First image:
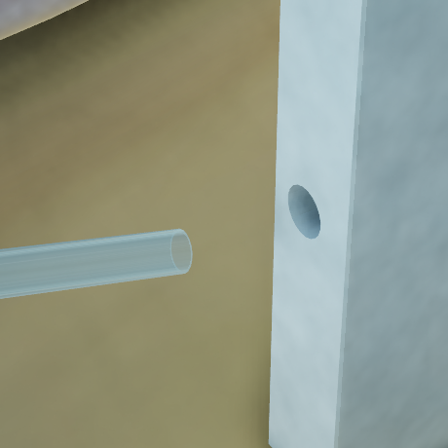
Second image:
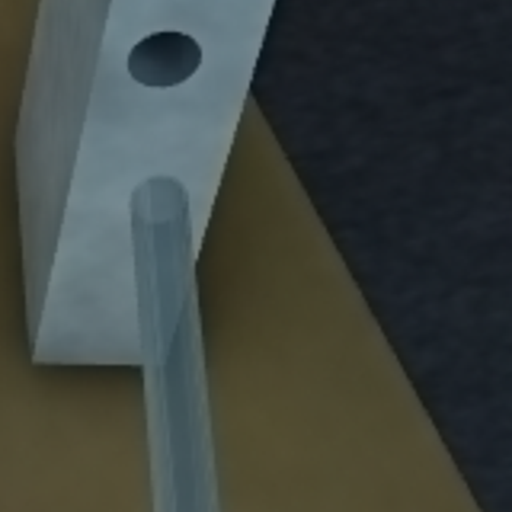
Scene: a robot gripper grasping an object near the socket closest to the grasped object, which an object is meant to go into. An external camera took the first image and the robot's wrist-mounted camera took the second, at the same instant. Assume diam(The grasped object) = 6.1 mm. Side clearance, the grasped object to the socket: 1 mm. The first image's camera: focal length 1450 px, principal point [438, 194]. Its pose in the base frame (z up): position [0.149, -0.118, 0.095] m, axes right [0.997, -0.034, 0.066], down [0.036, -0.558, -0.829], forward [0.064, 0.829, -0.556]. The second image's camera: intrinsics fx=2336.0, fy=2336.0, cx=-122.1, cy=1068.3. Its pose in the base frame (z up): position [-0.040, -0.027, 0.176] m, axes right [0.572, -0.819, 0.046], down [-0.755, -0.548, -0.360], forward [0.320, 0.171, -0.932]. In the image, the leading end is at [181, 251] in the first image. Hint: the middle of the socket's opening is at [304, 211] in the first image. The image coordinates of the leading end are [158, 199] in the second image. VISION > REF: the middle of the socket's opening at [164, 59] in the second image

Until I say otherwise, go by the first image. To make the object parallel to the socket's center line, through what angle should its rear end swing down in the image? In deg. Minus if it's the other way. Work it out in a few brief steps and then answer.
Leading end at [181, 251]
20 mm back along its center line: [41, 268]
If it were straight, that would be at [44, 302]
The difference has a component of 32.5 px up in the image
At about 7.85 px/mm, that's 32.5 / 7.85 = 4.1 mm
Its rear end leans asin(4.1 / 20) = 12° that way, so its leading end points down in the image
Answer: 12
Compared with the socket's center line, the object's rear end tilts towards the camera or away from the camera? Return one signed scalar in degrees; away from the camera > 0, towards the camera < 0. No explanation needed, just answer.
-6
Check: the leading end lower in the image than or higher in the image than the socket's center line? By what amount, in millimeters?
Higher, 0.9 mm
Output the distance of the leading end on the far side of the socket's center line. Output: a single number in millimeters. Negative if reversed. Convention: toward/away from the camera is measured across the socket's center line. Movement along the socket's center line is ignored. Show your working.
The first image: leading end at [181, 251], socket at [304, 211]
The second image: leading end at [158, 199], socket at [164, 59]
Let g be the gap along the axis, d the offset away from the first image's camera, and s the offset downward in the first image
s ≈ -0.9 mm
In the first image it looks 17.4 mm out along the axis: 0.88 g + 0.47 d = 17.4
In the second image it looks -2.1 mm across the axis (right is positive): -0.89 d + 0.45 s = -2.1
Solving: g = 18.8 mm, d = 1.9 mm
Answer: 1.9
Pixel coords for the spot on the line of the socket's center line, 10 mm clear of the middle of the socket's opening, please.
[243, 234]
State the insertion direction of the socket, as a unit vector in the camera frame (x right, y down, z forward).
[0.78, -0.31, 0.55]
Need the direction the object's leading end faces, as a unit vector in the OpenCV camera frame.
[0.78, -0.09, 0.62]
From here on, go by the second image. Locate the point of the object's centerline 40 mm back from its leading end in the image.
[181, 454]
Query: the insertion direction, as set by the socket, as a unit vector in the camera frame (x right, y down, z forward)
[-0.03, -0.93, 0.36]
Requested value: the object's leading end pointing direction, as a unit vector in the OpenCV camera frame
[0.01, -0.83, 0.56]
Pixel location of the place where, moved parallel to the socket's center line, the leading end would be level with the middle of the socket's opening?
[145, 63]
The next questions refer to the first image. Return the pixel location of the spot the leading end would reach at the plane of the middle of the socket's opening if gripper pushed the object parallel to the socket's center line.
[296, 208]
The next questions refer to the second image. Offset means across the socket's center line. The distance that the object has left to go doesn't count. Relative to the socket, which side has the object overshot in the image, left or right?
Left
